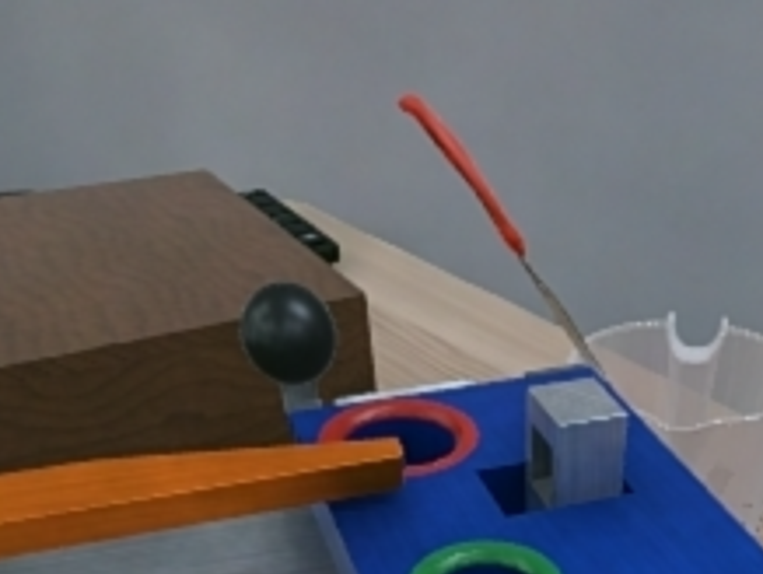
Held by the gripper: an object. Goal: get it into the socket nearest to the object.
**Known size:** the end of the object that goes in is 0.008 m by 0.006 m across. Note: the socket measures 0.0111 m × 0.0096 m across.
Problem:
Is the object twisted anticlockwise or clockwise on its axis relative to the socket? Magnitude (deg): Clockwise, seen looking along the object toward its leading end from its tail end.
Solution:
Can't tell exactly from this view: probably between 18° clockwise and 19° anticlockwise. A closer look or another angle would help.
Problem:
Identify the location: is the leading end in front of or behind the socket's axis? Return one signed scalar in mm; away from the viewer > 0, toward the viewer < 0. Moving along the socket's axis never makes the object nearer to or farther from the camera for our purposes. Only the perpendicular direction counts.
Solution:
3.0
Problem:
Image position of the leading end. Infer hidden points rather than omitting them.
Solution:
(401, 462)
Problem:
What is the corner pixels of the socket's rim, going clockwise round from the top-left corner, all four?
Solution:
(533, 426), (552, 450), (550, 505), (532, 480)
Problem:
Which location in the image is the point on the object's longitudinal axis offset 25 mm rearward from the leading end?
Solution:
(267, 485)
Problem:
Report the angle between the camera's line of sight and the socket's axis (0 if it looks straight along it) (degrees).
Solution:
71
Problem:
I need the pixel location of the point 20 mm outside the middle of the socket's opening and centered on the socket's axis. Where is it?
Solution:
(443, 483)
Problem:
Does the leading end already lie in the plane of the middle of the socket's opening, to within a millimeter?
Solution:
No
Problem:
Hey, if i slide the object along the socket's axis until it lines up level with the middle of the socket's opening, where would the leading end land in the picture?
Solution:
(533, 440)
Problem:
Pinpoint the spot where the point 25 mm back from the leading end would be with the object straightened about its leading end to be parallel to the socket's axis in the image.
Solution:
(267, 485)
